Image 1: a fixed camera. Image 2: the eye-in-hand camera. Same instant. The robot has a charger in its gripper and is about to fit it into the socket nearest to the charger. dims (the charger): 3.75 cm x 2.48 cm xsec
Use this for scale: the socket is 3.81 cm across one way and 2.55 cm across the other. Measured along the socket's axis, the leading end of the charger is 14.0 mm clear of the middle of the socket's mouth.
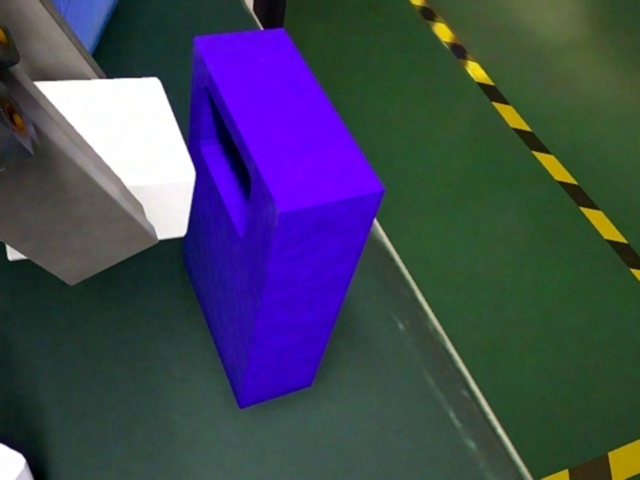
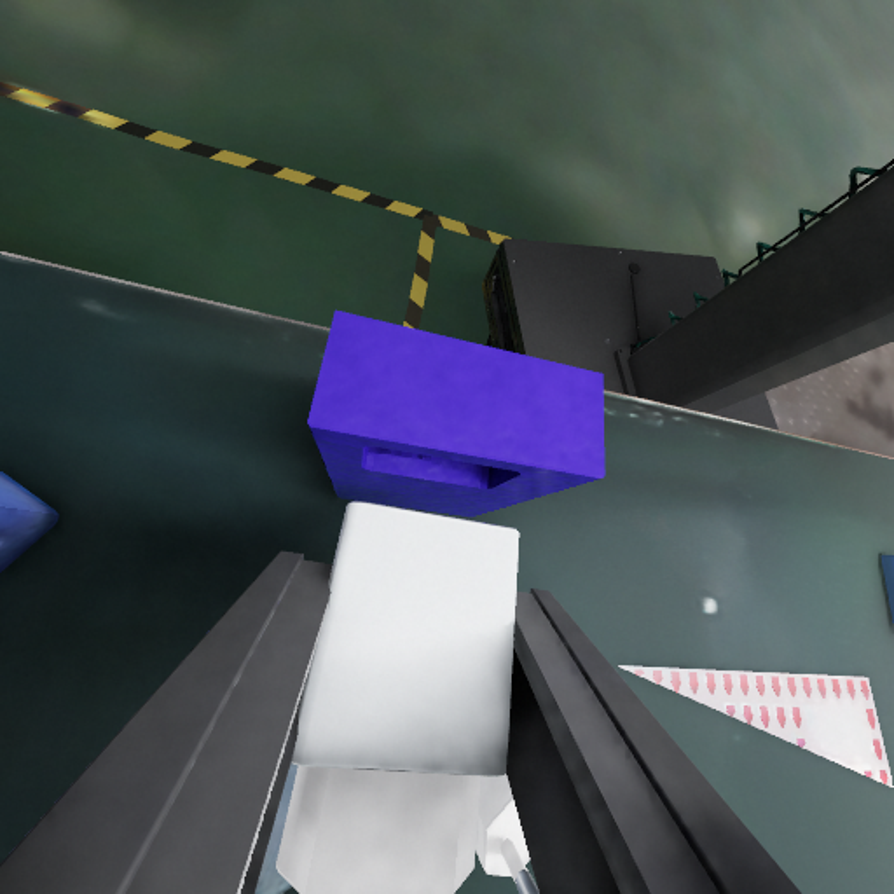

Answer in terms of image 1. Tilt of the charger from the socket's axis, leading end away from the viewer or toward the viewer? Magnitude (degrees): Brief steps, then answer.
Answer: If it were straight, the charger would be seen about 78° from end-on
It's seen about 76° from end-on
Its tail end leans 78 - 76 = 2° toward the viewer, so its leading end points away from the viewer
Answer: away, 2°
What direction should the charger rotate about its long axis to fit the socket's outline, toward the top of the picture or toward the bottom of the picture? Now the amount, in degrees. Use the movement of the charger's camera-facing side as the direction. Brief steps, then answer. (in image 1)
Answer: Across its leading end, its midline runs from (168, 189) to (177, 119)
Matched to the socket, that would run from (168, 188) to (177, 120)
So it's rolled about 1° toward the top of the picture
Answer: down, 1°
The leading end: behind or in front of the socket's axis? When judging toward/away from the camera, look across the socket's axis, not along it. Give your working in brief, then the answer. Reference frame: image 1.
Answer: Image 1: leading end at (172, 156), socket at (223, 161)
Image 2: leading end at (428, 523), socket at (436, 470)
Let g be the gap along the axis, d the offset away from image 1's camera, and s the offset downward in image 1
s ≈ -3.7 mm
In image 1 it looks 12.7 mm out along the axis: 0.96 g + 0.28 d = 12.7
In image 2 it looks -0.2 mm across the axis (right is positive): -0.8 d + 0.6 s = -0.2
Solving: g = 14.0 mm, d = -2.5 mm
Answer: in front
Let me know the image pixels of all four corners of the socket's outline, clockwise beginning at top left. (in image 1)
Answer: (204, 80), (252, 179), (242, 243), (199, 147)
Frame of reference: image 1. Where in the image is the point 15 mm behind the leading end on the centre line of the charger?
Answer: (114, 161)
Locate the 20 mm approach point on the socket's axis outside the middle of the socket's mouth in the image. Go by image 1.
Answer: (150, 174)
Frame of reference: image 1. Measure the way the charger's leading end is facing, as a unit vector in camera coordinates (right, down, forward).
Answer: [0.89, -0.14, 0.43]
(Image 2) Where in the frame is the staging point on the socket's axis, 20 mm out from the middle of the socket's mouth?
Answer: (426, 550)
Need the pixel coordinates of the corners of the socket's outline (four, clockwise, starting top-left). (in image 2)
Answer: (362, 444), (525, 472), (489, 489), (362, 469)
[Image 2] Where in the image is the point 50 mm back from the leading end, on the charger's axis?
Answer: (389, 792)
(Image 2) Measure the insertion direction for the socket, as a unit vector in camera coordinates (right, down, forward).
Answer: [0.11, -0.95, 0.30]
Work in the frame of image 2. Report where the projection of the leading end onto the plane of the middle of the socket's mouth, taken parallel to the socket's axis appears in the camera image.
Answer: (435, 466)
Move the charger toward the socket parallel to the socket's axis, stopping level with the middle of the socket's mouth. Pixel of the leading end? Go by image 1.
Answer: (223, 147)
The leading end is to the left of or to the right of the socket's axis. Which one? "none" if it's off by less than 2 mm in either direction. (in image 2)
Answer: none
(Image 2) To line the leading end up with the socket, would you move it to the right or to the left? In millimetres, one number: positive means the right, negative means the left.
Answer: 0.2
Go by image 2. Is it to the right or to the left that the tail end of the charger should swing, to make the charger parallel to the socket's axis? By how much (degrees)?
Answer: right, 1°
